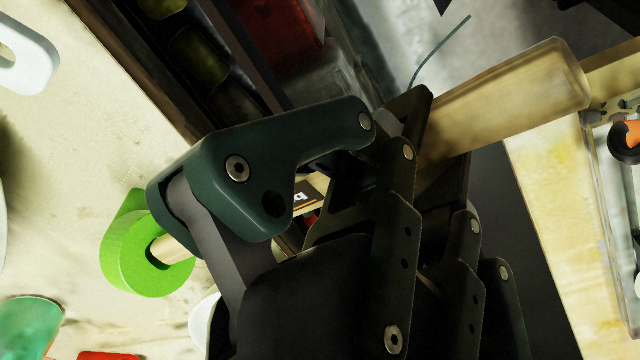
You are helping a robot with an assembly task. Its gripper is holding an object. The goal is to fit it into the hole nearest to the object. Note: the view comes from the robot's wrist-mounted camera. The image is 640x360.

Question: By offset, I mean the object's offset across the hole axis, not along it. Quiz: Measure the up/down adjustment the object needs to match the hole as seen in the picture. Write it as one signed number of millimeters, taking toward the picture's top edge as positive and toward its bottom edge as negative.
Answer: -2 mm

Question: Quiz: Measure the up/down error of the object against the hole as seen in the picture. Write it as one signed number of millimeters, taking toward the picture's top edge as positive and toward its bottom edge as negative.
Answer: +2 mm

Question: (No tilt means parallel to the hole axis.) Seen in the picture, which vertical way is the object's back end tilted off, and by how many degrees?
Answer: Up, 14°

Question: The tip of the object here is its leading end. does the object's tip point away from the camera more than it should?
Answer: yes
